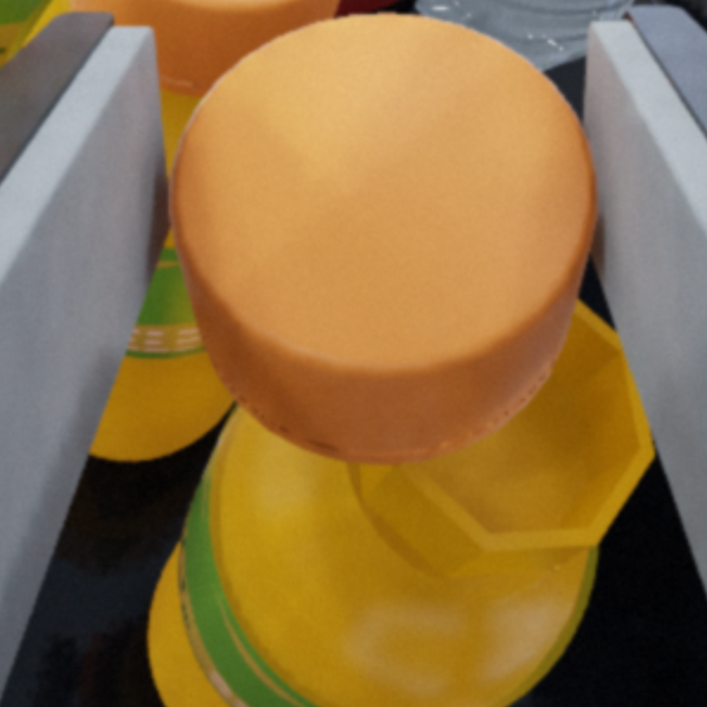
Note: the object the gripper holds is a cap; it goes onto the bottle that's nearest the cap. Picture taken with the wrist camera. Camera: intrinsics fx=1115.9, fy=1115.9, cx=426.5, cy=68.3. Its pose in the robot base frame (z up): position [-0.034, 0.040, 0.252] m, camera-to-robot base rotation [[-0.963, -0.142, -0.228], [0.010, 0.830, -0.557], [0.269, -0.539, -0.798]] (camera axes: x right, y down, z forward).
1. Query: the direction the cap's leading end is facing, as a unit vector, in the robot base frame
[-0.24, 0.06, -0.97]

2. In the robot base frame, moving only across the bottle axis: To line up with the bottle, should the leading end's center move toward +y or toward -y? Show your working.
Move to the right ≈ 15.2 mm, along [-1.00, 0.01, 0.00]
Move toward the bottom of the picture ≈ 7.0 mm, along [0.01, 1.00, 0.00]
y: 15.2 × 0.01 + 7.0 × 1.0 = 7.2 mm
So: +y

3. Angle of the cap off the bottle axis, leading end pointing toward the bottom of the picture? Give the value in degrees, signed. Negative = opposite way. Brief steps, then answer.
Leading end at (385, 278)
10 mm back along its center line: (385, 220)
If it were straight, that would be at (415, 229)
The difference has a component of 7.0 px toward the top of the picture
At about 11.42 px/mm, that's 7.0 / 11.42 = 0.6 mm
Its back end leans asin(0.6 / 10) = 3° that way, so its leading end points toward the bottom of the picture
So: 3

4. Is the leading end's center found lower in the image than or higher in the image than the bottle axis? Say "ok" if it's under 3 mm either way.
higher

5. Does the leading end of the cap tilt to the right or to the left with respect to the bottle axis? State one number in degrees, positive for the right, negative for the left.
14

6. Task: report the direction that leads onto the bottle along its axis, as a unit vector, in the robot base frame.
[0.00, 0.00, -1.00]

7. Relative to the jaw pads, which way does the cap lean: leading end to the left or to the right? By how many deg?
0 degrees

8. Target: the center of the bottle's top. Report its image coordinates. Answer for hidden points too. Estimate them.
(520, 403)

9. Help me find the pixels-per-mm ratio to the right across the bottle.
10.3

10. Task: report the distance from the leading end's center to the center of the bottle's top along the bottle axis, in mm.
8.7

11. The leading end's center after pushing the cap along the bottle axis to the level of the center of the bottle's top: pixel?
(362, 314)

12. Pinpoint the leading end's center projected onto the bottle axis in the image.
(554, 373)
